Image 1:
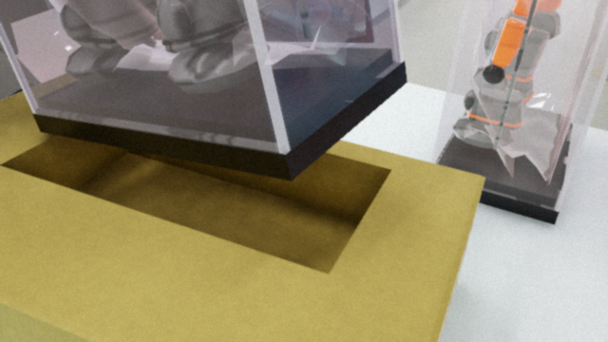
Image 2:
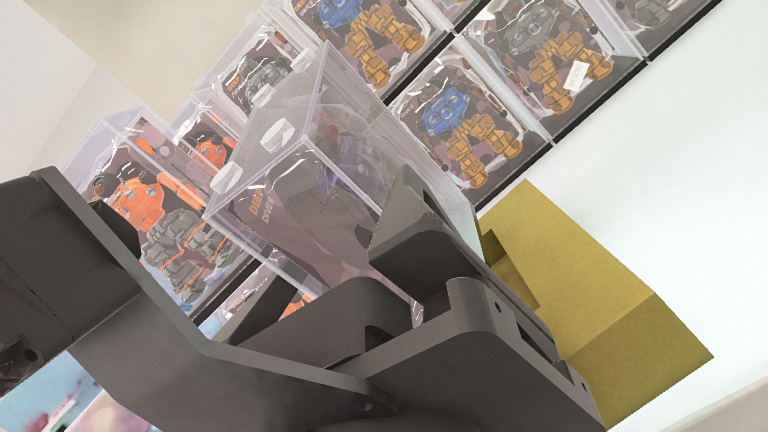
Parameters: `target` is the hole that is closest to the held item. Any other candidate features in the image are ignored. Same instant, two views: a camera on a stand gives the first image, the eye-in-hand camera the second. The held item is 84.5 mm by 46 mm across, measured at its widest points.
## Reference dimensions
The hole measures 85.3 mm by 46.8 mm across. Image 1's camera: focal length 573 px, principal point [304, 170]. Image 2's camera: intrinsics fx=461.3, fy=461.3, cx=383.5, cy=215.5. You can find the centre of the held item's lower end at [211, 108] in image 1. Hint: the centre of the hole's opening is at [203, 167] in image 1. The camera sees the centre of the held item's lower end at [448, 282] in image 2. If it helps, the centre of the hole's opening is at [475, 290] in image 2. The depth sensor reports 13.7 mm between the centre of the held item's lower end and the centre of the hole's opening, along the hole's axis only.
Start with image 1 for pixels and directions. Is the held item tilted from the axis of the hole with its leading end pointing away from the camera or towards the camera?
Towards

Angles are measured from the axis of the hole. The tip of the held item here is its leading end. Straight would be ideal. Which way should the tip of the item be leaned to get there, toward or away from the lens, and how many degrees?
Away from the lens, 4°

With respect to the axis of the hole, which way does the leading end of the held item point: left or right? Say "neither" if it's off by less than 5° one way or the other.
Right

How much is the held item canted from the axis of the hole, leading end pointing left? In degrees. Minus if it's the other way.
-15

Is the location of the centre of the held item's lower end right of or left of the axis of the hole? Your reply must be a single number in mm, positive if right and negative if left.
2.2

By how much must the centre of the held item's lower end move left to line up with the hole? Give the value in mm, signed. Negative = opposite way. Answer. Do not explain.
2.2

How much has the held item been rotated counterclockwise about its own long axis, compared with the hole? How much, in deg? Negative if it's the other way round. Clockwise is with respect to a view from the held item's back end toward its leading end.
-12

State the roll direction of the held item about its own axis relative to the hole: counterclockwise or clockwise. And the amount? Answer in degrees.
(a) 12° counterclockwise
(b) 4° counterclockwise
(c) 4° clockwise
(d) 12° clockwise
d

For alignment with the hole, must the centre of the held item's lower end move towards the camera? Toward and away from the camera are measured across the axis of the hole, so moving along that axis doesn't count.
Yes
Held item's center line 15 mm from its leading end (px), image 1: [195, 50]
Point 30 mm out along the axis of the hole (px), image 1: [201, 52]
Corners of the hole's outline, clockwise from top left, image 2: [431, 280], [491, 228], [540, 306], [453, 375]
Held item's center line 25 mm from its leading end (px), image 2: [418, 253]
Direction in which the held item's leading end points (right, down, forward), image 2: [0.63, 0.60, 0.49]
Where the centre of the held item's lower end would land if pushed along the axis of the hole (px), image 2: [467, 299]
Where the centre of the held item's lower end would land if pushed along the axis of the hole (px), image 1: [212, 157]

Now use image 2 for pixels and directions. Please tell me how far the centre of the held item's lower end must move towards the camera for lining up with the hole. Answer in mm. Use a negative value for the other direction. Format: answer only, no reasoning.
0.4

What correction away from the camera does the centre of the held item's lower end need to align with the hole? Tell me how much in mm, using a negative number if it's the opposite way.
-0.4
